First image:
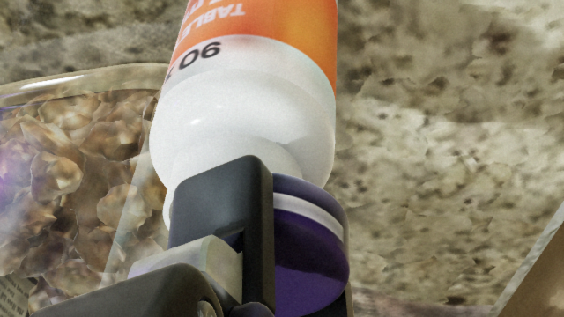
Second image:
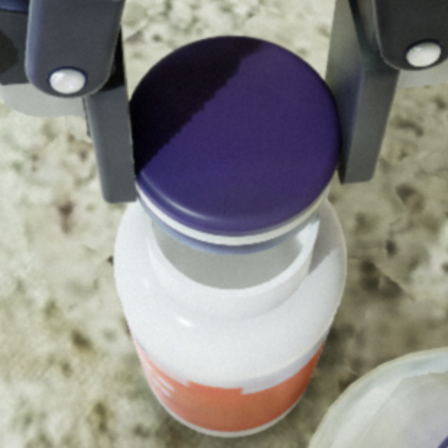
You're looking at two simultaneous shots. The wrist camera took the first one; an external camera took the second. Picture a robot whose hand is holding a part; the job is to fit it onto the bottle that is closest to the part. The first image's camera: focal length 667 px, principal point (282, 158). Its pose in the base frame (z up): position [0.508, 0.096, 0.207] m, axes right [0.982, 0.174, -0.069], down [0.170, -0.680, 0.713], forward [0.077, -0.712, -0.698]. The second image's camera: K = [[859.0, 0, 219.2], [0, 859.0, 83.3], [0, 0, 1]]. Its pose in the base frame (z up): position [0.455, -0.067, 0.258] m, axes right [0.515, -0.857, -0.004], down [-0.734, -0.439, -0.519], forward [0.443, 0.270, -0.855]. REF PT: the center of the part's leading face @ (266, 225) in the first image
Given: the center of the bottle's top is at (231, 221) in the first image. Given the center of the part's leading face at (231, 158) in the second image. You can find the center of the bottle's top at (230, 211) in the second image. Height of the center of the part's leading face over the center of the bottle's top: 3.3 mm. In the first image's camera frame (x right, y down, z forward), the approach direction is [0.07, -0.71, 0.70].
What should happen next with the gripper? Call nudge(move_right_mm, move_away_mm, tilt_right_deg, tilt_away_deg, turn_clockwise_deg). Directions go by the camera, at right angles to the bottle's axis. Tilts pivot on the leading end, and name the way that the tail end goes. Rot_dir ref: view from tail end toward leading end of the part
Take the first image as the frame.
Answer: nudge(-8.7, 4.4, 0, -2, 0)
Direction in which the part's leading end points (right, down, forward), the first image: [0.07, -0.73, 0.68]
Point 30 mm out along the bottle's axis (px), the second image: (232, 139)
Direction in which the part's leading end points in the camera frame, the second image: [-0.02, 0.51, 0.86]
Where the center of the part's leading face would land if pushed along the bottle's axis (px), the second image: (231, 165)
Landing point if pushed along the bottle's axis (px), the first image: (267, 214)
